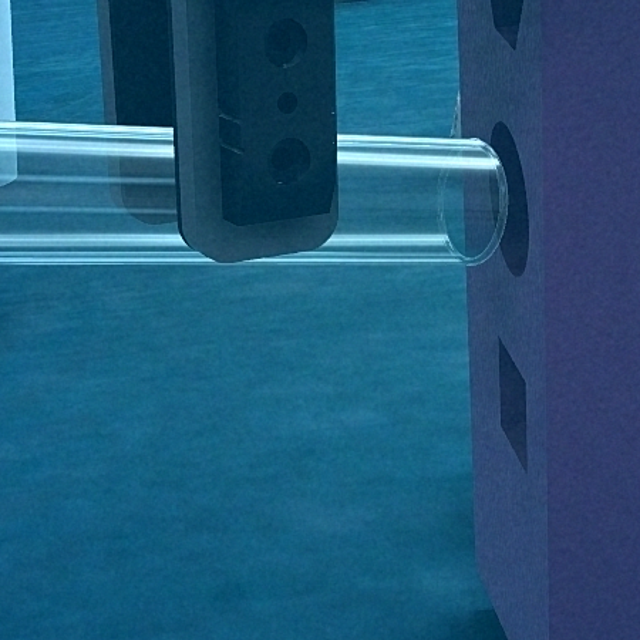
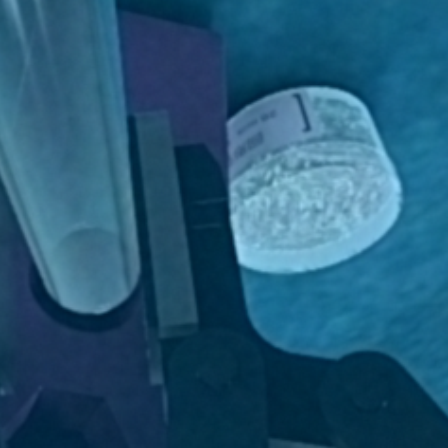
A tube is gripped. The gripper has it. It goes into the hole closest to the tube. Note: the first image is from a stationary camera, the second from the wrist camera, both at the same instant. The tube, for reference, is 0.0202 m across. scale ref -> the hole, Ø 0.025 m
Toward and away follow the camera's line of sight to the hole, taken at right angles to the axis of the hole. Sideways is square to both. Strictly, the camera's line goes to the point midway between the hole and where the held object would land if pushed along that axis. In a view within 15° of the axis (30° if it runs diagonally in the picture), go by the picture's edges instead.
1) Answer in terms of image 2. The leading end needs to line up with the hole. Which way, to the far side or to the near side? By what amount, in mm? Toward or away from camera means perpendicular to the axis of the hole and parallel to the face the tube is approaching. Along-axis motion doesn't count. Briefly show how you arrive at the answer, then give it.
Image 2: leading end at (91, 267), hole at (86, 280)
Image 1: leading end at (474, 202), hole at (508, 199)
Let g be the gap along the axis, d the offset away from image 2's camera, and s the offset to the right in image 2
s ≈ -0.2 mm
In image 2 it looks 2.7 mm out along the axis: 0.55 g + 0.83 d = 2.7
In image 1 it looks 5.4 mm out along the axis: 0.97 g + 0.14 d + 0.18 s = 5.4
Solving: g = 5.7 mm, d = -0.5 mm
=> 0.5 mm to the far side
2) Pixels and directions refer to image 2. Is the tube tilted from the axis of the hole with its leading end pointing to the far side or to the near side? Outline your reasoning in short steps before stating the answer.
Leading end at (91, 267)
50 mm back along its center line: (65, 160)
If it were straight, that would be at (160, 106)
The difference has a component of 71.3 px to the near side
At about 4.59 px/mm, that's 71.3 / 4.59 = 15.5 mm
Its tail end leans asin(15.5 / 50) = 18° that way, so its leading end points to the far side
=> Far side
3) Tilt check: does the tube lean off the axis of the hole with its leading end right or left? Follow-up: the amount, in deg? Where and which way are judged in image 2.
12° right
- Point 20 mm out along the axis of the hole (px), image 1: (385, 214)
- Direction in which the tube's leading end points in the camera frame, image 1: [0.86, -0.02, 0.51]
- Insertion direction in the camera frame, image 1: [0.98, -0.13, 0.16]
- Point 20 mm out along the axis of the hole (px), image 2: (109, 228)
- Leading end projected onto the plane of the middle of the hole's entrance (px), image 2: (84, 281)
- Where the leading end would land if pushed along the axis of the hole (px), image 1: (508, 198)
